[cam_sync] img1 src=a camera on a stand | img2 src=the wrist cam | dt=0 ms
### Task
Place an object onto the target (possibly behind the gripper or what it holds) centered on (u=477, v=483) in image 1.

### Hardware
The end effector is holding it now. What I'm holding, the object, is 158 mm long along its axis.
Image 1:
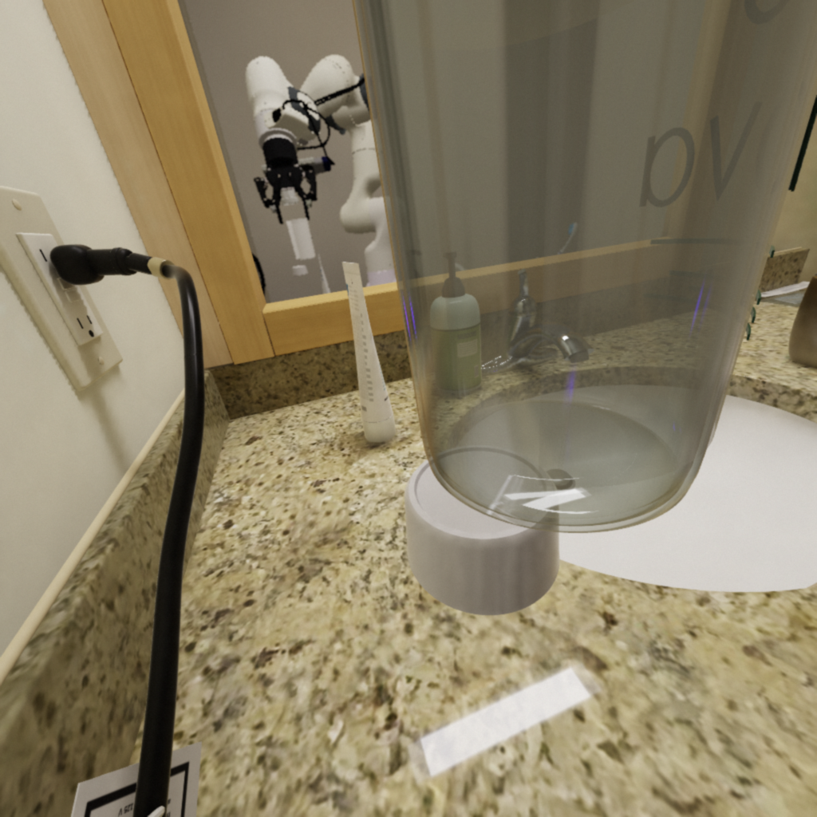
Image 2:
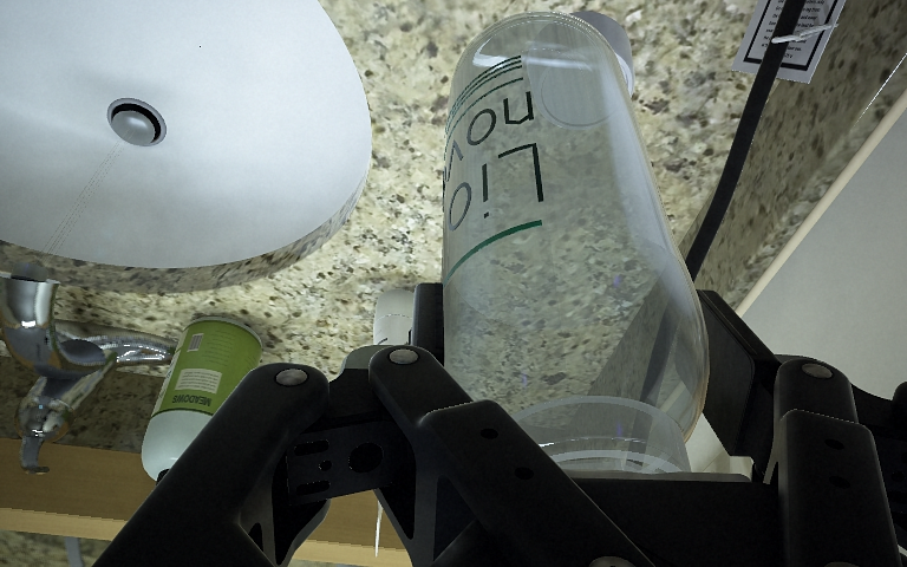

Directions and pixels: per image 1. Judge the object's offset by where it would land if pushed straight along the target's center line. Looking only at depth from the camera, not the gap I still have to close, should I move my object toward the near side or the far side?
Toward the near side.

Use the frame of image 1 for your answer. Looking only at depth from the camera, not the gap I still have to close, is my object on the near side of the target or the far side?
It's on the far side.
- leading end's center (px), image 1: (544, 448)
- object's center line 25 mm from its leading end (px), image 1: (547, 344)
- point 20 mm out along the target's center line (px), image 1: (474, 404)
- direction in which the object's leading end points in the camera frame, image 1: [0.14, 0.89, 0.44]
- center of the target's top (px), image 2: (584, 90)
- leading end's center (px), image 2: (534, 87)
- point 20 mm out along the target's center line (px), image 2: (591, 124)
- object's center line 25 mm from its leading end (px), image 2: (540, 132)
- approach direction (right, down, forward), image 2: [0.02, -0.73, 0.68]
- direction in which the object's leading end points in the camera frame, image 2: [0.00, -0.74, 0.67]
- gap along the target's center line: 3.7 mm
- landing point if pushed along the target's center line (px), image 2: (533, 81)
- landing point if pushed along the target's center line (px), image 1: (543, 461)

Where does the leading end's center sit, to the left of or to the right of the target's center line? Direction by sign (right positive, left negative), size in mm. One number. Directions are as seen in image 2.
-16.1

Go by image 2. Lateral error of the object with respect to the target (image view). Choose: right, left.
Left

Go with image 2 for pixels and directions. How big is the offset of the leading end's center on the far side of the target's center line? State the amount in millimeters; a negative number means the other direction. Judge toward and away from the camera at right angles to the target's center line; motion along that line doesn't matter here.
-7.3
